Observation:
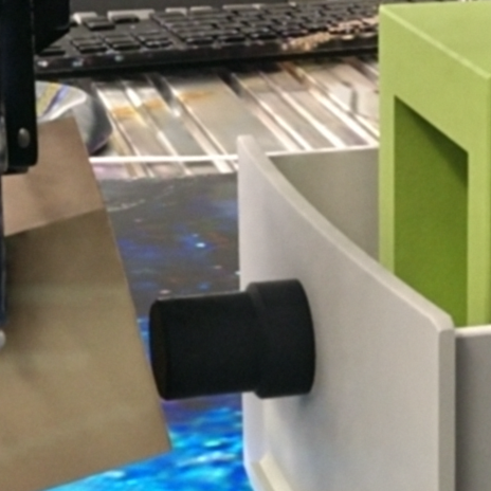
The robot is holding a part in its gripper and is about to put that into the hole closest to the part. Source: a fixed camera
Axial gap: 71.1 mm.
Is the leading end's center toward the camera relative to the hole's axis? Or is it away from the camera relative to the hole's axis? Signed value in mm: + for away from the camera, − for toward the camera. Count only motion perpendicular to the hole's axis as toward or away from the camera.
-0.3
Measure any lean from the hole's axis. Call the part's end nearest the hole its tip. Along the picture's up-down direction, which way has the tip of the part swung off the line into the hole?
Upward
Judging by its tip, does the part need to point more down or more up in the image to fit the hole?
down
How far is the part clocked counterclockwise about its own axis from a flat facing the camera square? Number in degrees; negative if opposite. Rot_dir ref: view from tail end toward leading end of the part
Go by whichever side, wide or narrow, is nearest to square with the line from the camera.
-24.9
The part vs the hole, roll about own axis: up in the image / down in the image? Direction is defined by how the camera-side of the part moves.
Down
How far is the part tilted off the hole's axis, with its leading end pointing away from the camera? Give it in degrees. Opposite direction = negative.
-5.2
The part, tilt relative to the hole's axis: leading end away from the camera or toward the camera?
Toward
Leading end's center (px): [122, 277]
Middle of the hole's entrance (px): [428, 251]
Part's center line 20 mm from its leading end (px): [35, 302]
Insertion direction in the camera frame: [0.97, -0.06, 0.23]
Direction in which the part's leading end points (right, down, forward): [0.95, -0.27, 0.15]
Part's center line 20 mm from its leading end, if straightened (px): [31, 284]
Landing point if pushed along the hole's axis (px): [428, 253]
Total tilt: 13.1°
